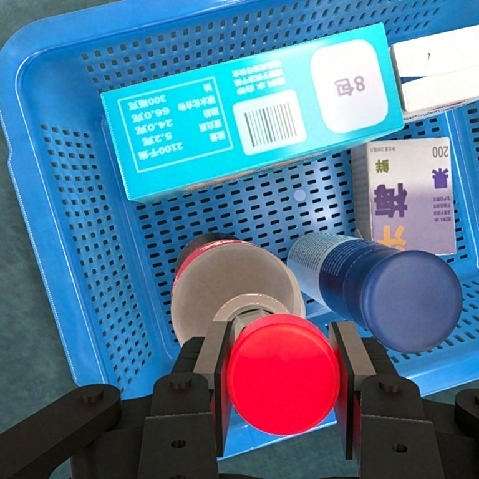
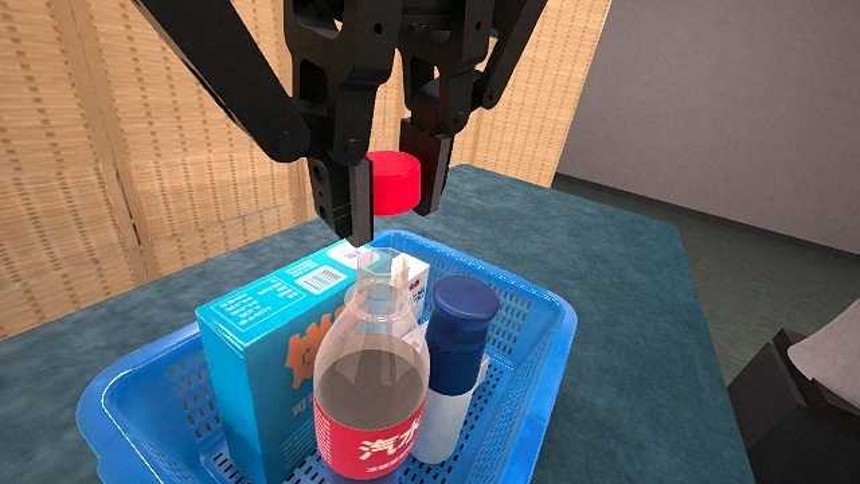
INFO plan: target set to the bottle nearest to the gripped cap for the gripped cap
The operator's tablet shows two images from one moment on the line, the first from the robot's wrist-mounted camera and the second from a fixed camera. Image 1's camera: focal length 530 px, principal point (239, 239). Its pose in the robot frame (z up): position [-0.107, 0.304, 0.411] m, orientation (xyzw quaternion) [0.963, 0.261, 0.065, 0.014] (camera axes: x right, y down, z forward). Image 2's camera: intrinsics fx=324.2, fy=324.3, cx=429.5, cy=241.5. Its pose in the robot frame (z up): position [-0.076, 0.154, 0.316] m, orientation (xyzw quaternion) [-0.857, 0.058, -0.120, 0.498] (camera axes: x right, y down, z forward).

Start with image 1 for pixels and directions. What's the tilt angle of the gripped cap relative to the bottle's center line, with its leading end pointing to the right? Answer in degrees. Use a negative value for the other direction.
9.3

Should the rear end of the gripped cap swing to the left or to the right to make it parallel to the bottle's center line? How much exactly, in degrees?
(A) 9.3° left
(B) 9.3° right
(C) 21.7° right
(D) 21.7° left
B

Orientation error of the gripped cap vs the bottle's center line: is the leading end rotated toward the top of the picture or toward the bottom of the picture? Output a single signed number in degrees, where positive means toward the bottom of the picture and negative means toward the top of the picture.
1.2

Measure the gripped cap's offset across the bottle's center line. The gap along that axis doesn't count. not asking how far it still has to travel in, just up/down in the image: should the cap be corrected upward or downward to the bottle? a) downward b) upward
a

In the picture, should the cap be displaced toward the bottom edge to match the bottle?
Yes
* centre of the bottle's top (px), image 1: (262, 351)
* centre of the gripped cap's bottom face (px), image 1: (281, 363)
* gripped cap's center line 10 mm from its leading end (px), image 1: (282, 373)
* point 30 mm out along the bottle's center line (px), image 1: (279, 380)
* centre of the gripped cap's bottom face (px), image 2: (385, 200)
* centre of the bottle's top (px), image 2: (383, 260)
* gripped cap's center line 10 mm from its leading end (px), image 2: (383, 177)
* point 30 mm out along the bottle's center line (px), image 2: (389, 197)
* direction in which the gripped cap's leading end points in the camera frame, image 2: [-0.02, 0.83, 0.56]
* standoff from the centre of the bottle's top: 27.2 mm
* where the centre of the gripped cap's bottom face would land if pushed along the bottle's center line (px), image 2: (380, 255)
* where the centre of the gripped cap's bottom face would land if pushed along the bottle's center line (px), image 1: (265, 339)

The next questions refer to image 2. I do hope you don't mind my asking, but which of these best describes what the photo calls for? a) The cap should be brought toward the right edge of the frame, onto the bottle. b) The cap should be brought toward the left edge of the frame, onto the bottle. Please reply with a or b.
a
